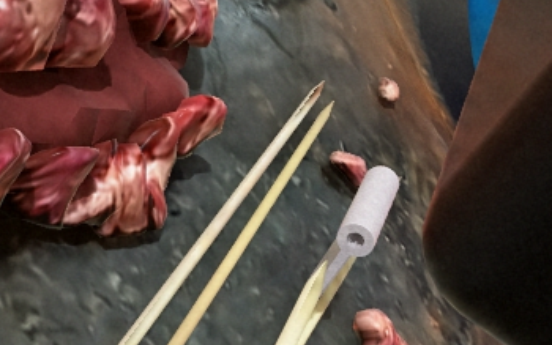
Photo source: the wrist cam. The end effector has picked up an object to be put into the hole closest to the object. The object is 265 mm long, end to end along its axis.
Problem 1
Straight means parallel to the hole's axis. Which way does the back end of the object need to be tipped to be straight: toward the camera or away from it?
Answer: The back end needs to be tipped away from the camera.

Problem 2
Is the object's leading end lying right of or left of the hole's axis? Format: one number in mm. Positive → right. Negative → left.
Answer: -5.1

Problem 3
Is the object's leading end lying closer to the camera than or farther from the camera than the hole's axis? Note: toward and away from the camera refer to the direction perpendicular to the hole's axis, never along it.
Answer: Closer

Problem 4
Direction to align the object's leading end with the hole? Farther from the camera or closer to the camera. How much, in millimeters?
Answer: Farther, 1.9 mm

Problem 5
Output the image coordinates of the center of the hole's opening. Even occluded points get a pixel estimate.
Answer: (355, 240)

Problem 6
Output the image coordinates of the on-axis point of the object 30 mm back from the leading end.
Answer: (299, 316)

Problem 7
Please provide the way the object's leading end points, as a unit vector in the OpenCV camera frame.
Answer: [0.30, -0.47, 0.83]

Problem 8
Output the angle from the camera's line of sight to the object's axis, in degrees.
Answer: 31.9°

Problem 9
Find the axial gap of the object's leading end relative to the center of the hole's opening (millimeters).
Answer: 18.0 mm

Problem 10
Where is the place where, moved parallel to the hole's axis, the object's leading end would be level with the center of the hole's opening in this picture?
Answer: (341, 228)

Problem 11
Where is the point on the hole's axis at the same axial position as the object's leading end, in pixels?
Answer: (340, 273)
